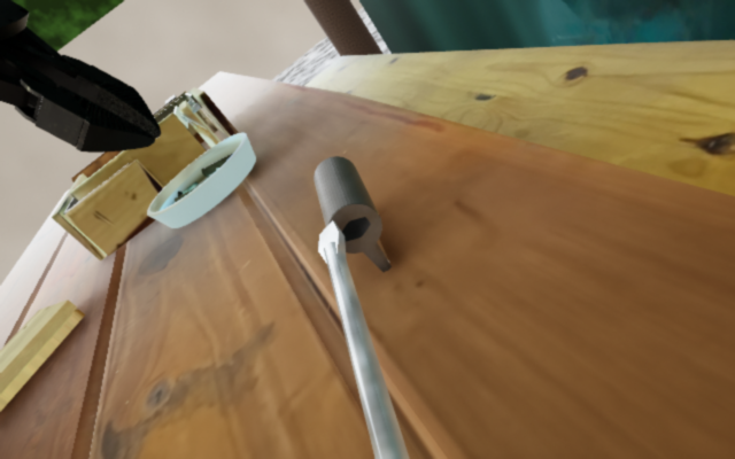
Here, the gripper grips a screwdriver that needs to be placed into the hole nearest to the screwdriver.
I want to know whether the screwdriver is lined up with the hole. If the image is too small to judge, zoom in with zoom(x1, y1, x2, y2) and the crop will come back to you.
zoom(230, 130, 390, 290)
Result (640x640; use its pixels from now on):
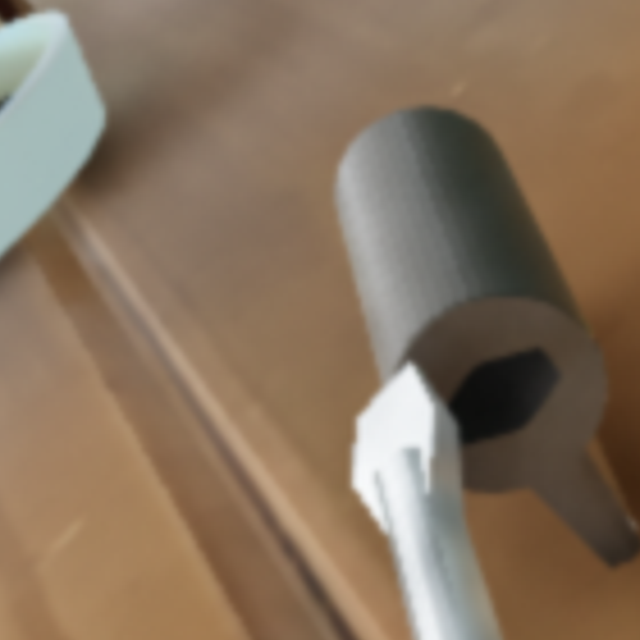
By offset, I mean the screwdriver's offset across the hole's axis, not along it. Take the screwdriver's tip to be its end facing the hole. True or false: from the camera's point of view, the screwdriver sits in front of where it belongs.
True
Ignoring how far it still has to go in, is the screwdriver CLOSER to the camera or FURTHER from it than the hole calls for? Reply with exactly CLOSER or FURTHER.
CLOSER
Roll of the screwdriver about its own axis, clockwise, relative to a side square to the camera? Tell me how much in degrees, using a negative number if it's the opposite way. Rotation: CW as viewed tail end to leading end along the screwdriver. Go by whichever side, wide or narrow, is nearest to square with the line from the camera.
-33
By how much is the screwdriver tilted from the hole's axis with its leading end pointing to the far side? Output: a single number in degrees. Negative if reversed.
0
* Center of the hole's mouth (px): (500, 397)
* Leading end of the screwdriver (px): (388, 393)
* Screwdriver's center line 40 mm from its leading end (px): (455, 632)
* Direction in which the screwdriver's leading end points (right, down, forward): [-0.19, -0.42, 0.89]
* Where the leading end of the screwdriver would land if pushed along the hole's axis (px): (386, 385)
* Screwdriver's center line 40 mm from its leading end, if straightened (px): (450, 631)
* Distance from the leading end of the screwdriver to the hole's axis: 10.4 mm
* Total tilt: 1°
